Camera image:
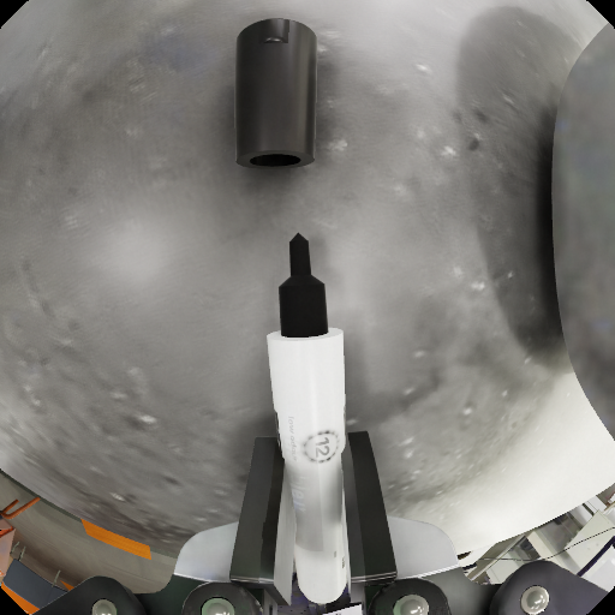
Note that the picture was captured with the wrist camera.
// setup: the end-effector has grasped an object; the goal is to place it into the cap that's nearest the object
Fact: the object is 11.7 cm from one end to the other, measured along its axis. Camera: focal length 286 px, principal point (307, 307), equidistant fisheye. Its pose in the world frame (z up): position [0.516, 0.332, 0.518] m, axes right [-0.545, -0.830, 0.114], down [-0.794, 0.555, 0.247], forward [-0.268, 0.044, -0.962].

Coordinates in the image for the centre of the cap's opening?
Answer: (275, 160)
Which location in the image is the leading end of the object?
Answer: (298, 232)
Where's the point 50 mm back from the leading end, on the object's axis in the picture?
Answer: (312, 452)
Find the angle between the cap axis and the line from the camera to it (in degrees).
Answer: 75.5°
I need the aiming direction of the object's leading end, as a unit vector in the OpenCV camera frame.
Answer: [-0.06, -0.99, -0.08]
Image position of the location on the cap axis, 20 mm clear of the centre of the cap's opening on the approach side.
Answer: (276, 255)
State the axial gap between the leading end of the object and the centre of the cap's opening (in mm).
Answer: 15.2 mm
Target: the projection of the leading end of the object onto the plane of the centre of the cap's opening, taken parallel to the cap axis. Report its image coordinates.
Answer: (297, 160)
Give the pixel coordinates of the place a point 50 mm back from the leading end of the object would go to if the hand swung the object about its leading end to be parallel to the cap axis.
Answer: (302, 431)
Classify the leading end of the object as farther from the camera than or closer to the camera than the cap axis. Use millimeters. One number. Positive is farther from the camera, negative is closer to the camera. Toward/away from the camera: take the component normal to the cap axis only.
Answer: 0.4
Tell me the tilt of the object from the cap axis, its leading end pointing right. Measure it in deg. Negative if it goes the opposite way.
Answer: -2.3
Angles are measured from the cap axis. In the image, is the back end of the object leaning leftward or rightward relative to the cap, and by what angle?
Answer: Rightward, 2.3°
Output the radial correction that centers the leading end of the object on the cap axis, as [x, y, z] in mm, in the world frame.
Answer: [2.5, 3.9, 0.2]
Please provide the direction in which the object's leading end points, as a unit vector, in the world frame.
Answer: [0.85, -0.50, -0.17]
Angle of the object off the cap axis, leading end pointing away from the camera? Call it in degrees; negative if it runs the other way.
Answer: 10.5
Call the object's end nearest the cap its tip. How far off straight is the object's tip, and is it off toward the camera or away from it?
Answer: 10.5°, away from the camera
